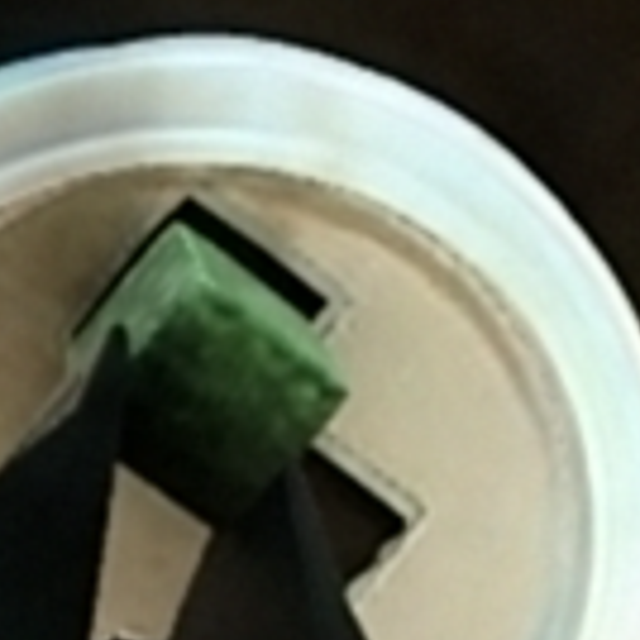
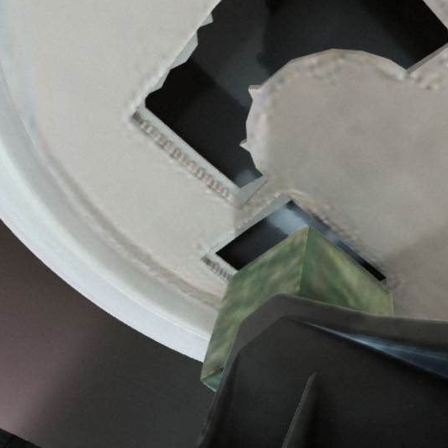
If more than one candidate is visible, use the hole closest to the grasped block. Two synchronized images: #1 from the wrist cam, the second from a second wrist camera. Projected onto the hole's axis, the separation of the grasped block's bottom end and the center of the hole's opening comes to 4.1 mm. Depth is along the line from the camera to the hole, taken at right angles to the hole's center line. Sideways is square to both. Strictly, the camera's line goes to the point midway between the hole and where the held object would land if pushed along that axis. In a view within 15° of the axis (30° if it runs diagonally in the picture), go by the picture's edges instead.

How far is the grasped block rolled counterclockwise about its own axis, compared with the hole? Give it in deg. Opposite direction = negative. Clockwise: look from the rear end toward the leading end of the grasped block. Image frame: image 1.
-2

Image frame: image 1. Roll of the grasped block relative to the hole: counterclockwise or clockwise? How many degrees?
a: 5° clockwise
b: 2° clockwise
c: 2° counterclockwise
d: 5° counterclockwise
b

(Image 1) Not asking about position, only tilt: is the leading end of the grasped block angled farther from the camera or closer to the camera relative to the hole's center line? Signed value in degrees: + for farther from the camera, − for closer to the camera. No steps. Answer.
1

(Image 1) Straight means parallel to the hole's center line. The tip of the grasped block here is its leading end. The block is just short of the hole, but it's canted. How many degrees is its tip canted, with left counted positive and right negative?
-2°
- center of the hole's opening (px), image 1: (212, 318)
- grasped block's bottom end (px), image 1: (187, 335)
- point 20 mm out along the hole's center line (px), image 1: (236, 365)
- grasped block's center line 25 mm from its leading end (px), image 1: (210, 399)
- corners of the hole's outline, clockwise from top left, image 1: (189, 177), (355, 296), (234, 453), (65, 340)
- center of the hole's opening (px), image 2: (292, 270)
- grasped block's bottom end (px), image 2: (309, 283)
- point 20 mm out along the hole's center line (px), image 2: (278, 335)
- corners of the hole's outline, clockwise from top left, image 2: (198, 260), (283, 192), (391, 281), (299, 332)
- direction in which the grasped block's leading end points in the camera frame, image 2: [0.12, -0.60, 0.79]
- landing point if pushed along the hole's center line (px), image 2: (311, 271)
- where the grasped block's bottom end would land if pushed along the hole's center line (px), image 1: (183, 326)

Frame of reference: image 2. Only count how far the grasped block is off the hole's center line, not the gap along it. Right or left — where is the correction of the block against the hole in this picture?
Left

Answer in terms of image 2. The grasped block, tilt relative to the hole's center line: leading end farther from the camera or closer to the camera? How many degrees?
0°
